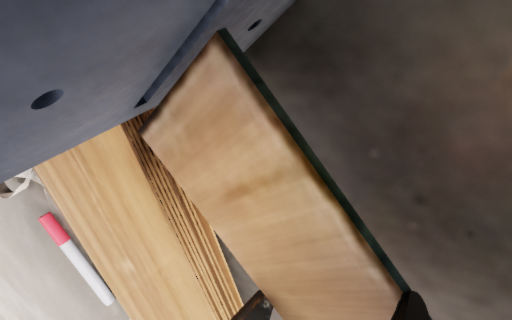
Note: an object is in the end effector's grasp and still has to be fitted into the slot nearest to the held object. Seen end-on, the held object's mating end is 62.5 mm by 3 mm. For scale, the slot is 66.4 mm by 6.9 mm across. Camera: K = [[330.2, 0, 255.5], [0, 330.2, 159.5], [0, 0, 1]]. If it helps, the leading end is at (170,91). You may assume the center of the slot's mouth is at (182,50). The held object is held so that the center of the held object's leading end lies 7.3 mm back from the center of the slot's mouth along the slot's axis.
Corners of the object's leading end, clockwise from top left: (215,30), (224,26), (144,127), (137,131)
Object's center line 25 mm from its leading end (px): (221,159)
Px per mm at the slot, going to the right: 3.4
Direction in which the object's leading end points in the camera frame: [-0.58, -0.80, -0.12]
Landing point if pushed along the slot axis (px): (155,70)
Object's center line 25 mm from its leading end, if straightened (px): (222,158)

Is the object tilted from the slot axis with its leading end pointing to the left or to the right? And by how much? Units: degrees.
Right, 1°

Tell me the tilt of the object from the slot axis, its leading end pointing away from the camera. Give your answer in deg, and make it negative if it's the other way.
-1

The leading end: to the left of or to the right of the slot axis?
Left

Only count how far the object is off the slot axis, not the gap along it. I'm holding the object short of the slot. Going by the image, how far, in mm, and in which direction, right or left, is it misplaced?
10 mm, left

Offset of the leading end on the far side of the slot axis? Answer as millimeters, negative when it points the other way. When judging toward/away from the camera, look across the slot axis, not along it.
0

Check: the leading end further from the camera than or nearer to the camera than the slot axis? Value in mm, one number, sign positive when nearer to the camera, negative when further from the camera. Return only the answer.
0

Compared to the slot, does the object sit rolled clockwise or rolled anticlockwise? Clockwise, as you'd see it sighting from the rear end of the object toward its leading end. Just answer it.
Anticlockwise

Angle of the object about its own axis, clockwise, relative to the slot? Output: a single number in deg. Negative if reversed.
-8
